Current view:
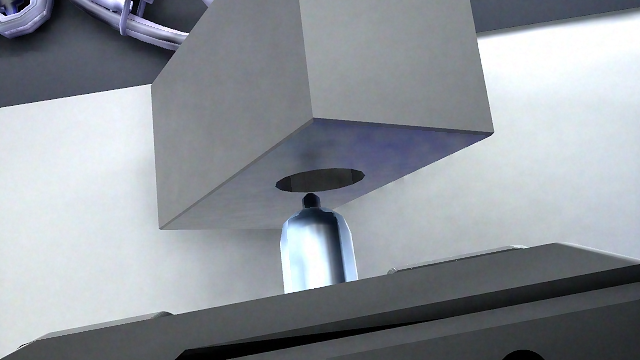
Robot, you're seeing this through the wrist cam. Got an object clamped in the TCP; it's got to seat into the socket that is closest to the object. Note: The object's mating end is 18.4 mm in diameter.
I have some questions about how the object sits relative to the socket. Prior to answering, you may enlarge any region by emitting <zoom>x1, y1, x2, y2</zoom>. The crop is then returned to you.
<zoom>200, 120, 380, 300</zoom>
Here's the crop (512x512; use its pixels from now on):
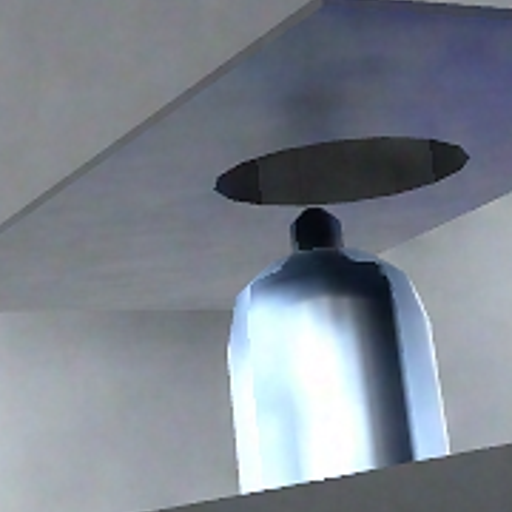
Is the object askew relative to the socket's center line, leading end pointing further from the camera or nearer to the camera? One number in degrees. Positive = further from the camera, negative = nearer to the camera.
+10
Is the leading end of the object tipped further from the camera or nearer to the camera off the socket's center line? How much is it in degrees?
Further, 10°
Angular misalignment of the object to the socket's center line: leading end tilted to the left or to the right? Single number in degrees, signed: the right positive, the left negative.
-1
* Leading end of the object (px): [313, 211]
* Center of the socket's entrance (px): [341, 173]
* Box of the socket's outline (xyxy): [215, 136, 467, 206]
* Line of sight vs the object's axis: 66°
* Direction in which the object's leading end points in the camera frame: [-0.12, -0.90, 0.42]
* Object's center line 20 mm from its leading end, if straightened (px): [337, 425]
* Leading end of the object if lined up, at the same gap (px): [346, 212]
